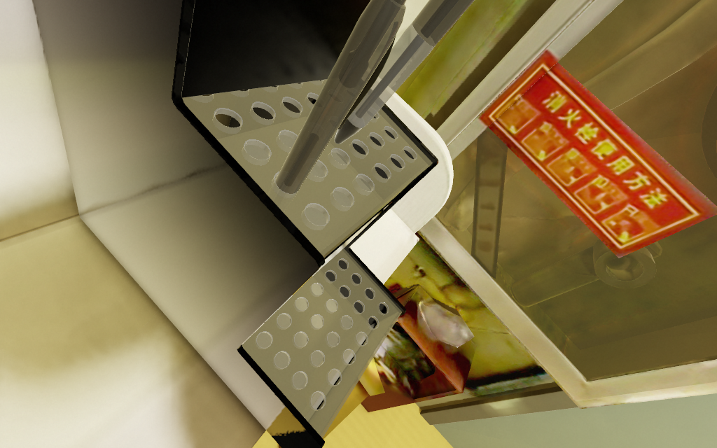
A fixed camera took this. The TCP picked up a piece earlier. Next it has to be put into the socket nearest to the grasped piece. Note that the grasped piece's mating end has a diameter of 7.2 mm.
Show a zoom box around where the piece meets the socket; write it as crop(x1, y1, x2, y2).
crop(250, 60, 400, 210)
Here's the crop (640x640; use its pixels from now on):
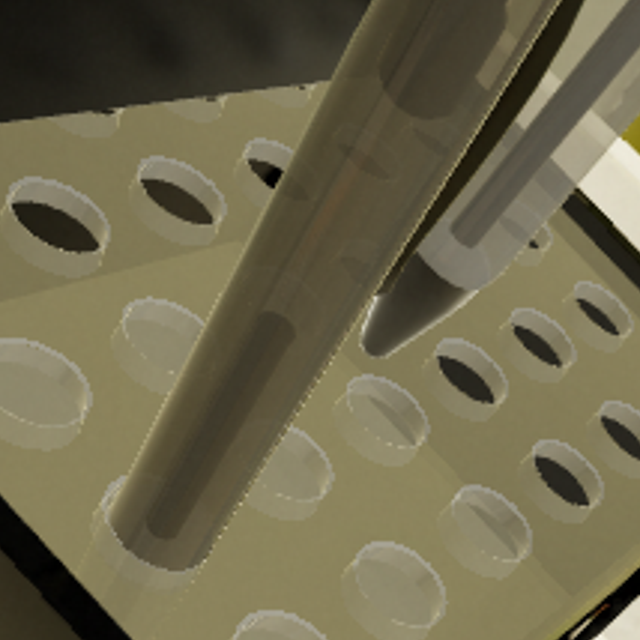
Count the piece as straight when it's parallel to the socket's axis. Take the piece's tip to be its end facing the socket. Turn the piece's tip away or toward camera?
toward
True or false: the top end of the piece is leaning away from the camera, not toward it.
False
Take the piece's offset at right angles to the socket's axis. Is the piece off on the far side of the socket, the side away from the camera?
Yes
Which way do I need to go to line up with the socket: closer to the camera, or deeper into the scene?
Closer to the camera.
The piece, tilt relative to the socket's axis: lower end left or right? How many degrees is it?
5° left
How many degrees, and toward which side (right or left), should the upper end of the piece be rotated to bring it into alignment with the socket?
5° to the left
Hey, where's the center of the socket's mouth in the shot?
[286, 460]
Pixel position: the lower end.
[370, 349]
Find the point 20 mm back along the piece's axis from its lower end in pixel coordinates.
[479, 214]
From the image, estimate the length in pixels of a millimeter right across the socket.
9.1
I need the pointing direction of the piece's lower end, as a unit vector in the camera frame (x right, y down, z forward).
[-0.57, 0.46, 0.68]
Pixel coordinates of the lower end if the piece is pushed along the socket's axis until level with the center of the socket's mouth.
[307, 448]
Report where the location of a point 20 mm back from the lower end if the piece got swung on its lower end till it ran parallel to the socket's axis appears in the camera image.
[467, 199]
